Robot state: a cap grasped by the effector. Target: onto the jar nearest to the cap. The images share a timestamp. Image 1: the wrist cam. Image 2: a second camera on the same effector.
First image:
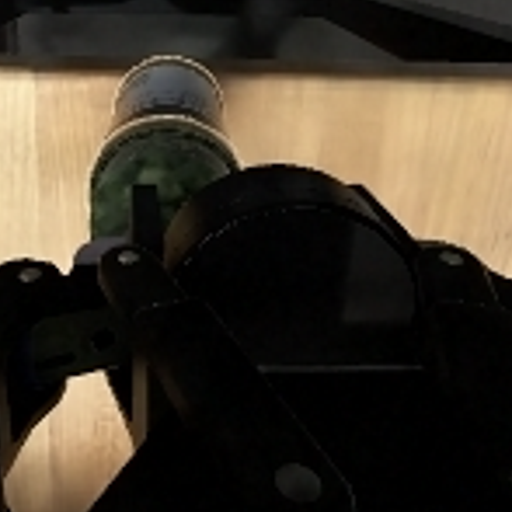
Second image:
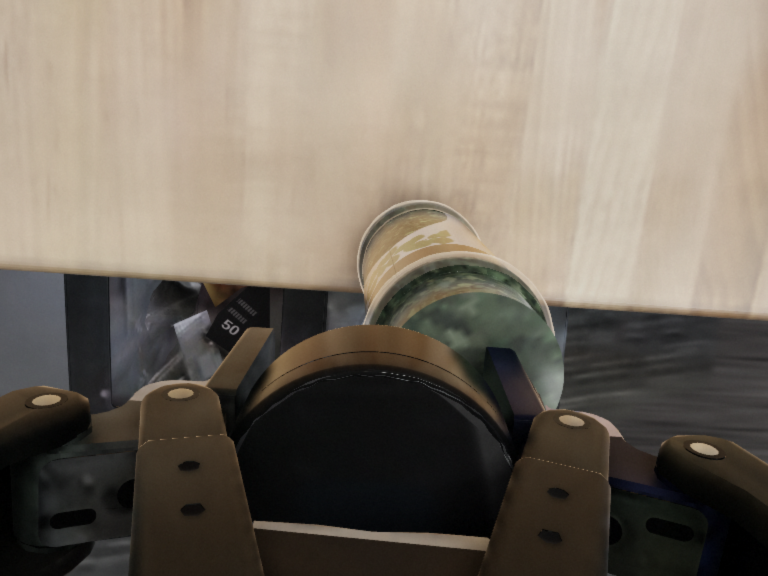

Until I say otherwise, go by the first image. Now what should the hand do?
Tilt the cap's back end 3° left, pivoting on its leading end. Shift the cap 23.5 mm left. Then push it straight on.
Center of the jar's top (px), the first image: x=165, y=227
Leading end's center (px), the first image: x=269, y=268
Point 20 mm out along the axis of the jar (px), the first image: x=164, y=265
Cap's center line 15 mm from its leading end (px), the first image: x=285, y=307
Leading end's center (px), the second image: x=371, y=452
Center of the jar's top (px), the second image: x=472, y=381
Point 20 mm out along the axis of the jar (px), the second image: x=490, y=422
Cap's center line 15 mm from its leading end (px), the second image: x=369, y=498
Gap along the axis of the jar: 26.5 mm
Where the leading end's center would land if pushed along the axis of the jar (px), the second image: x=368, y=392
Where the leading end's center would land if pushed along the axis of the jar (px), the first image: x=254, y=216
